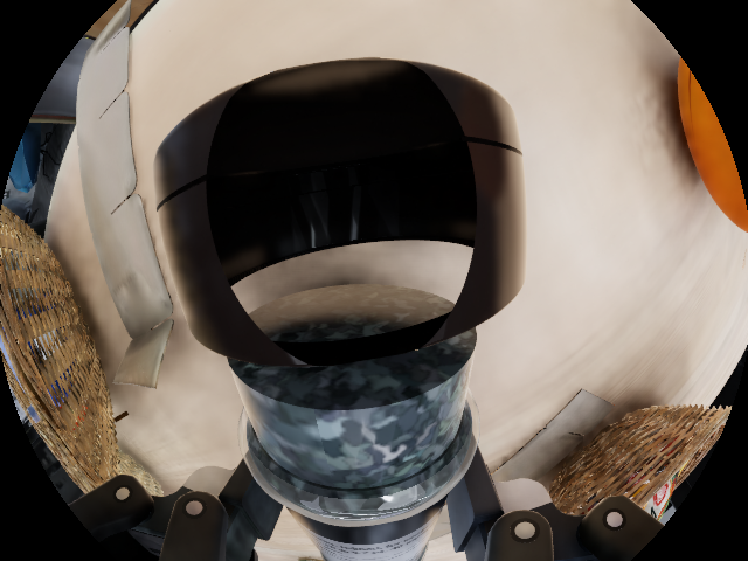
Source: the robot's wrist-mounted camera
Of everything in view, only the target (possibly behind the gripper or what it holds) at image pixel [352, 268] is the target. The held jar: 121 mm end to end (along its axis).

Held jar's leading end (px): [349, 321]
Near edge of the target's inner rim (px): [370, 336]
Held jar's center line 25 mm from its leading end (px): [358, 423]
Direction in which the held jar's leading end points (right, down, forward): [-0.03, -0.96, -0.29]
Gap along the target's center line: 9.1 mm
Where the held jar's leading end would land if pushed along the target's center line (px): [340, 269]

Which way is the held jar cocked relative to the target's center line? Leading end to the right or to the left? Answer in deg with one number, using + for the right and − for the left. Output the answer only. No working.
6

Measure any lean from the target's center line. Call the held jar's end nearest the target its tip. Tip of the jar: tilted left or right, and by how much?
Right by 6°

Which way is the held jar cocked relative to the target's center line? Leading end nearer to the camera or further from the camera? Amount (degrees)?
1° further

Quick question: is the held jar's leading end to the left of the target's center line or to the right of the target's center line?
Left
